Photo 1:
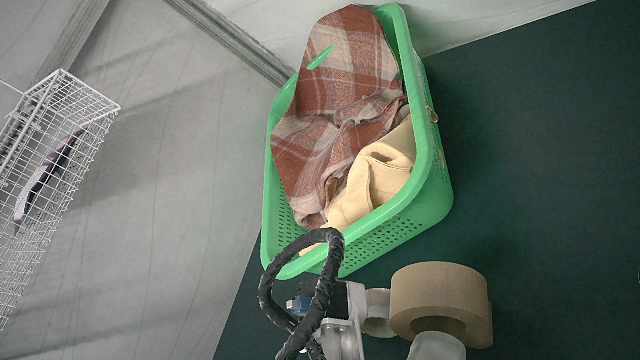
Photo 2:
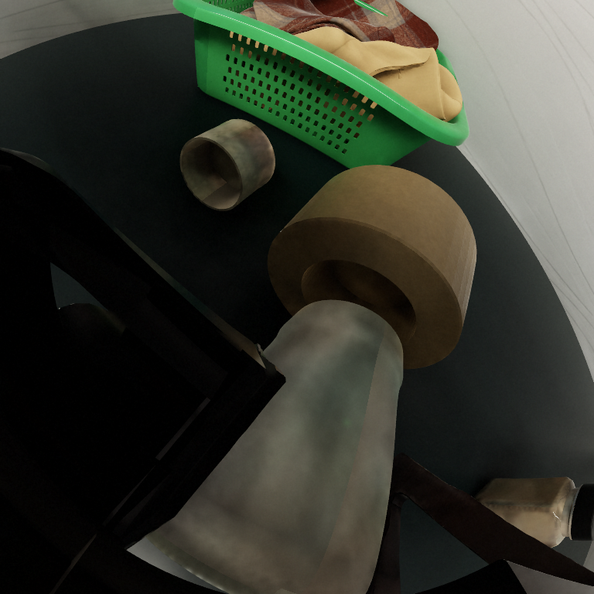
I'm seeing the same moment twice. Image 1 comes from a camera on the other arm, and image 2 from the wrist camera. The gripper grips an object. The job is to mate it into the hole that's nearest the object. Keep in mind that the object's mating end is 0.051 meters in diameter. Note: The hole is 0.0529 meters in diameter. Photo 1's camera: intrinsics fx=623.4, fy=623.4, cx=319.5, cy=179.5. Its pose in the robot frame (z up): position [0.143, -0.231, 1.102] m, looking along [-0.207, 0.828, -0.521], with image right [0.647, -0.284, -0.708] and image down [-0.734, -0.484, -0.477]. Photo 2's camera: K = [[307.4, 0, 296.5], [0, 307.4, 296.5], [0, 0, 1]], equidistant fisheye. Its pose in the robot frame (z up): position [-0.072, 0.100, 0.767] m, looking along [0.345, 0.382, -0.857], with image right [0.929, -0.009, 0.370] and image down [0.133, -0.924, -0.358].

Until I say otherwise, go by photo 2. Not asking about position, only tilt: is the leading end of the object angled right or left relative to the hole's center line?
Left

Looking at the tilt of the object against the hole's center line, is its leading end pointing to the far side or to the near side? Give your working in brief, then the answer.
If it were straight, the object would be seen about 63° from end-on
It's seen about 48° from end-on
Its back end leans 63 - 48 = 15° to the near side, so its leading end points to the far side
So: Far side
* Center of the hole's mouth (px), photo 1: (438, 327)
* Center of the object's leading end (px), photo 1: (439, 346)
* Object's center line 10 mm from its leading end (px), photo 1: (437, 356)
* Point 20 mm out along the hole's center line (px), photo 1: (437, 348)
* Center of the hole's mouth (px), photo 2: (356, 308)
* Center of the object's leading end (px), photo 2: (344, 348)
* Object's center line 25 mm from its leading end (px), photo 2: (321, 398)
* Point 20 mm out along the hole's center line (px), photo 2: (335, 346)
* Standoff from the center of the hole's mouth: 19.1 mm
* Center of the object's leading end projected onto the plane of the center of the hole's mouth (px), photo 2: (363, 312)
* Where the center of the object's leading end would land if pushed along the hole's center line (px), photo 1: (439, 326)

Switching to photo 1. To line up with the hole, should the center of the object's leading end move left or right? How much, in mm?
1.6 mm left

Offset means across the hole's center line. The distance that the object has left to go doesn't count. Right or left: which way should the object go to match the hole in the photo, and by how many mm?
Left, 1.6 mm

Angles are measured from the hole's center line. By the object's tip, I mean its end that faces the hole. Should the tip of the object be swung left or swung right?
It should be swung left.

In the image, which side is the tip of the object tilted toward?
Right
